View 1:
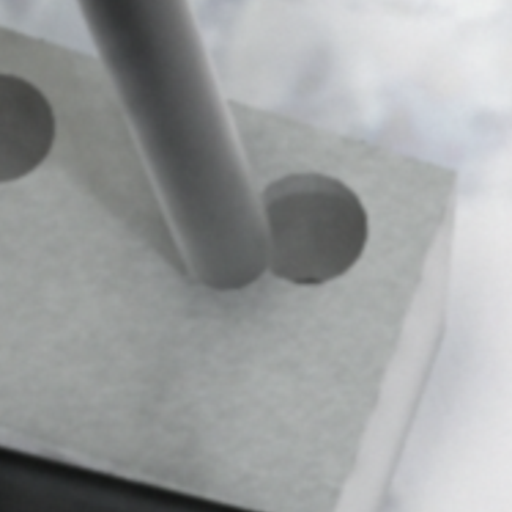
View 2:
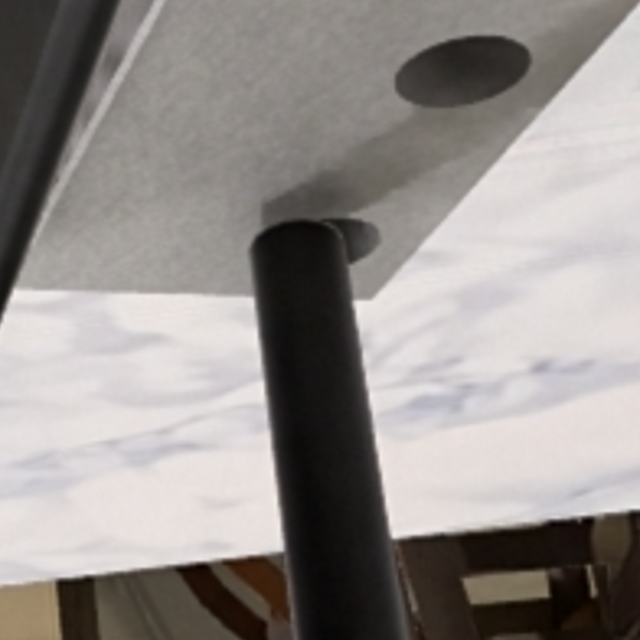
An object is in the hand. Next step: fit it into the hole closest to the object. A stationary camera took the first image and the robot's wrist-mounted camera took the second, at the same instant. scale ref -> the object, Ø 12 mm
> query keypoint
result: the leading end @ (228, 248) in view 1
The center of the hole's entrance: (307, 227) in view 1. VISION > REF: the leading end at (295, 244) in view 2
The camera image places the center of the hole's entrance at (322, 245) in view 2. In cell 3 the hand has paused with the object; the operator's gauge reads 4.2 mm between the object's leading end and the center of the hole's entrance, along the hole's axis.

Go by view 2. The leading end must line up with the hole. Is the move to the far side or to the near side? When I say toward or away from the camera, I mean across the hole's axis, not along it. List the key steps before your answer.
View 2: leading end at (295, 244), hole at (322, 245)
View 1: leading end at (228, 248), hole at (307, 227)
Let g be the gap along the axis, d the offset away from view 2's camera, and s the offset to the right in view 2
s ≈ -3.3 mm
In view 2 it looks -0.8 mm out along the axis: 0.9 g + 0.43 d = -0.8
In view 1 it looks -10.1 mm across the axis (right is positive): 0.99 d - 0.15 s = -10.1
Solving: g = 4.2 mm, d = -10.7 mm
=> far side
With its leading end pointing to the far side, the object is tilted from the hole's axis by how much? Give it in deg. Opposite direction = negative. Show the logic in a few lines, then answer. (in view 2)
If it were straight, the object would be seen about 64° from end-on
It's seen about 57° from end-on
Its rear end leans 64 - 57 = 7° to the near side, so its leading end points to the far side
=> 7
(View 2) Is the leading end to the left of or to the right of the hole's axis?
left
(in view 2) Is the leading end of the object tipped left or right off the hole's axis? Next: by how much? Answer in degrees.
right, 2 degrees
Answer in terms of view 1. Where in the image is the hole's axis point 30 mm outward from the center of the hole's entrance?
(309, 133)
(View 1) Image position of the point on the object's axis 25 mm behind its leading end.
(202, 180)
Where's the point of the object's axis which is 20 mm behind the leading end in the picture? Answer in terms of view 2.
(315, 385)
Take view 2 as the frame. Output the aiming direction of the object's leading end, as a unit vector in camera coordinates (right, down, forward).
[-0.02, -0.76, 0.65]
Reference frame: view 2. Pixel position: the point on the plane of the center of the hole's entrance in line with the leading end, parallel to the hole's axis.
(290, 214)
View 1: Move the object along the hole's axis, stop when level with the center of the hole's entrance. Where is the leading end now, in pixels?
(228, 260)
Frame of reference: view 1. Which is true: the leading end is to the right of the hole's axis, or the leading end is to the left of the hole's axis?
left
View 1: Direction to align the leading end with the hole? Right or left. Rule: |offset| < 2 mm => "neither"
right
